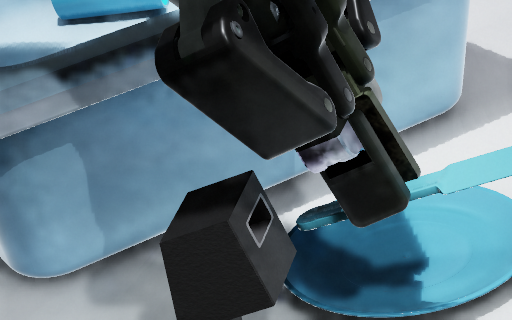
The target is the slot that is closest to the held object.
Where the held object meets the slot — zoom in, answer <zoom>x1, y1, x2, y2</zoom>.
<zoom>200, 160, 360, 320</zoom>
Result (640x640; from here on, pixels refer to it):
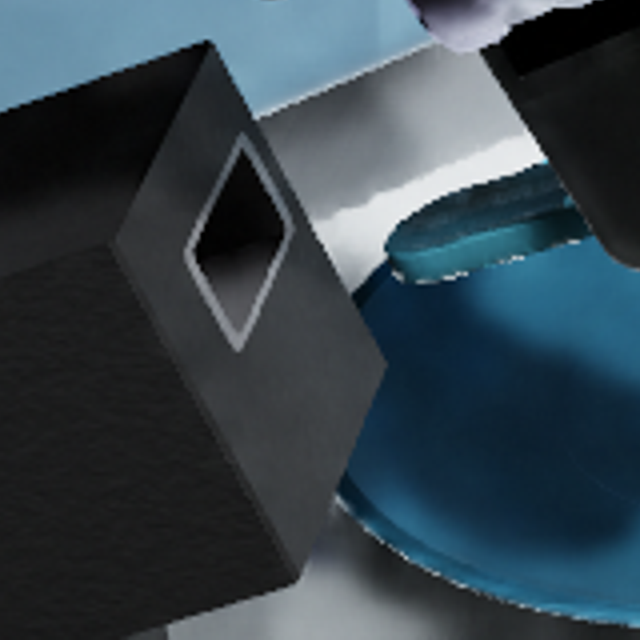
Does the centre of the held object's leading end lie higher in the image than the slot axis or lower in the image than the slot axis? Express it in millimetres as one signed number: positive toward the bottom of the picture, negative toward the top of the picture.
5.0
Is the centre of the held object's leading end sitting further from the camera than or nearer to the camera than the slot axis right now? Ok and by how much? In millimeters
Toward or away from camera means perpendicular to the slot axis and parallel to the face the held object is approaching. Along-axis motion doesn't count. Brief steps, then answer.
Leading end at (391, 251), slot at (240, 240)
Gap along the axis ≈ 7.5 mm
Pushed straight in, it lands at (316, 276)
Its miss has a component of 60.6 px further from the camera
Scale that way ≈ 4.71 px/mm
Offset = 60.6 / 4.71 = 12.9 mm
Final answer: 12.9 mm further
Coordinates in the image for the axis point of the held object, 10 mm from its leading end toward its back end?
(493, 221)
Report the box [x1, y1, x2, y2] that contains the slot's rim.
[191, 144, 288, 340]
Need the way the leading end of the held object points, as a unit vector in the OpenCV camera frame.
[-0.87, 0.27, 0.40]
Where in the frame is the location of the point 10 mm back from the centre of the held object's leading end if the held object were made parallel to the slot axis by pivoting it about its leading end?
(492, 218)
